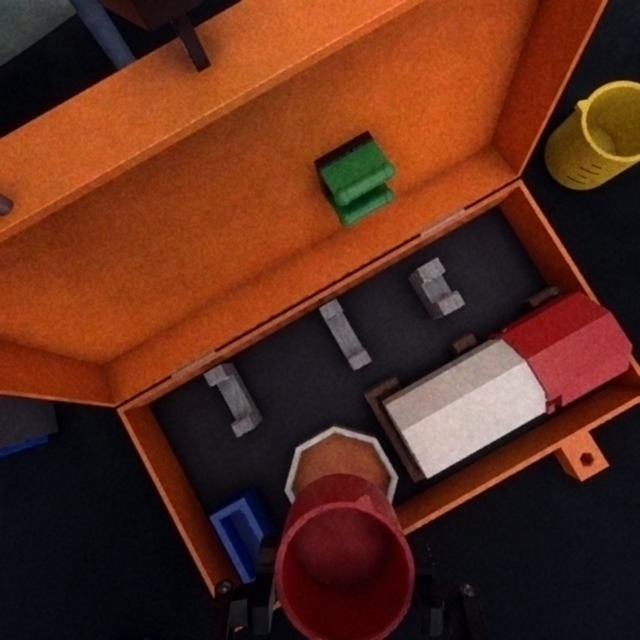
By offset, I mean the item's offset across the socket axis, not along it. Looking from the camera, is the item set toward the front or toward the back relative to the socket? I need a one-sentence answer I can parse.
It is set toward the back.
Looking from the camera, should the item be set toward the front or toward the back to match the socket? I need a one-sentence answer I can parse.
It should be set toward the front.
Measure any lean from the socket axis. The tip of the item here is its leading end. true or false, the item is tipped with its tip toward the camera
false
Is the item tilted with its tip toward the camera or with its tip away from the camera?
It's tilted 1.7° with its tip away from the camera.
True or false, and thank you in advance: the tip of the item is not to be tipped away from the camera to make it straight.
True
